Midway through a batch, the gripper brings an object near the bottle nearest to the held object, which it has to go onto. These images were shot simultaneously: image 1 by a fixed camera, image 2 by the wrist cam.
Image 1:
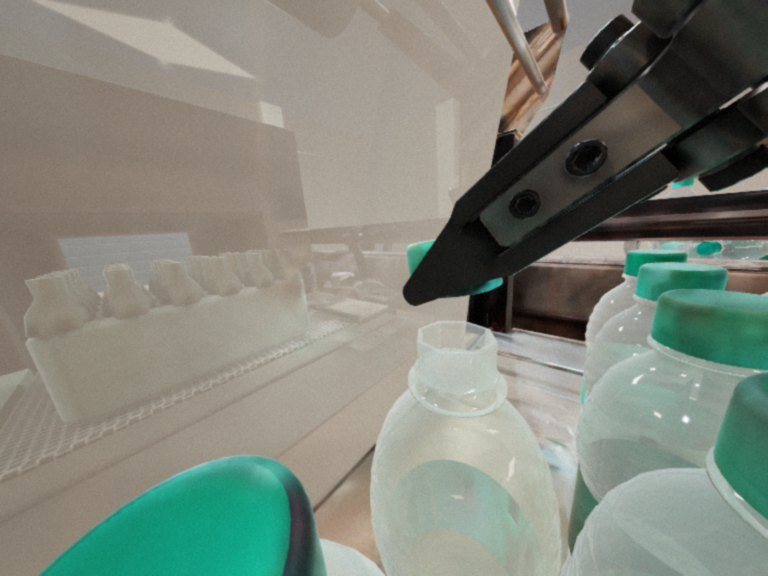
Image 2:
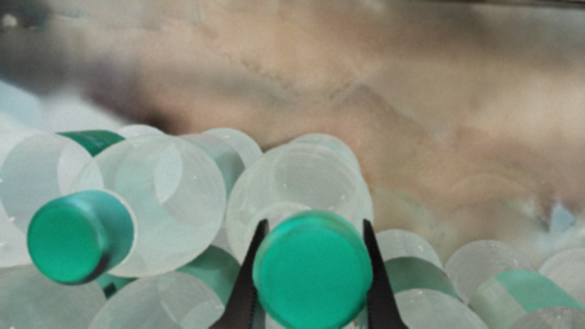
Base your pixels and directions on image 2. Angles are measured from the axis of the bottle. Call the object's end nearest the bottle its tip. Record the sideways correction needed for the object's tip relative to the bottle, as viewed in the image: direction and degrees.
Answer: Left, 2°
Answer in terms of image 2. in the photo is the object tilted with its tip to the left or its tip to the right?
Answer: right
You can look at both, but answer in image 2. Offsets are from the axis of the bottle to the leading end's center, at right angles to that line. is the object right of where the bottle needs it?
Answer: yes
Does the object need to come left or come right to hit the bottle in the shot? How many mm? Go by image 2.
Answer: Left, 10.0 mm
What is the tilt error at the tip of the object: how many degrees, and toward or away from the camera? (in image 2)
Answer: 6° away from the camera
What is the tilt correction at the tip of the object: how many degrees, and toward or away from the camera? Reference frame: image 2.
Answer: 6° toward the camera
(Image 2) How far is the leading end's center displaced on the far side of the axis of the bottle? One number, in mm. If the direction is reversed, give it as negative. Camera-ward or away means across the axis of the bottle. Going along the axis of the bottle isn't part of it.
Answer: -7.0
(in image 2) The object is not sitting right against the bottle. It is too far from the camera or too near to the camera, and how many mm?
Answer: Too near to the camera, by 7.0 mm.
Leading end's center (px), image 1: [454, 287]
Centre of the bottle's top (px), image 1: [454, 335]
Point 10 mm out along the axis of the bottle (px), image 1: [454, 305]
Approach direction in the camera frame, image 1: [0.08, 0.97, 0.24]
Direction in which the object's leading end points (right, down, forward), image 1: [0.17, 0.97, 0.17]
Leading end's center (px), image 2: [315, 262]
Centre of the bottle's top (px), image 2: [281, 260]
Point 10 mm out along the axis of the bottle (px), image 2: [277, 271]
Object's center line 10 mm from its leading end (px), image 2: [313, 270]
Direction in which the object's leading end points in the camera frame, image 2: [0.11, 0.01, 0.99]
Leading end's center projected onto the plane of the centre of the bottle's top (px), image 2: [317, 249]
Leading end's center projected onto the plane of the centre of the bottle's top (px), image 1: [455, 320]
